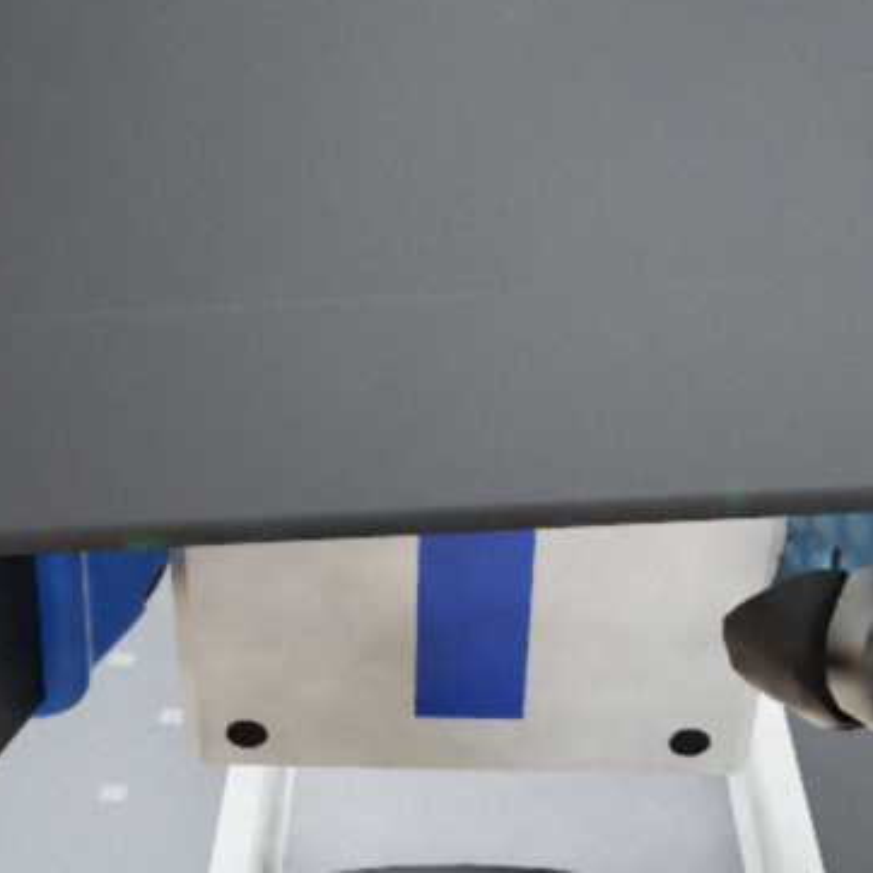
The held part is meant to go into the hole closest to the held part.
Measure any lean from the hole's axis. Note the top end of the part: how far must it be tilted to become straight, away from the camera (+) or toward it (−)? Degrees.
15°
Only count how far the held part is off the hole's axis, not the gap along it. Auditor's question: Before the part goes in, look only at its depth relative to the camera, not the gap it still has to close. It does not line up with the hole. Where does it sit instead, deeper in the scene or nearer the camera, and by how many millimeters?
Nearer the camera, 11 mm
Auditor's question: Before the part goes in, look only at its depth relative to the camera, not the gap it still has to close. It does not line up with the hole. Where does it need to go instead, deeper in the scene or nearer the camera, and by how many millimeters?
Deeper in the scene, 11 mm
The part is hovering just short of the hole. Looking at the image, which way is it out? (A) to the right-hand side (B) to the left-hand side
B
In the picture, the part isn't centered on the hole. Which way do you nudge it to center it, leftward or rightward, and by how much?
Rightward, 6 mm
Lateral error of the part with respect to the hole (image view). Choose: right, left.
Left
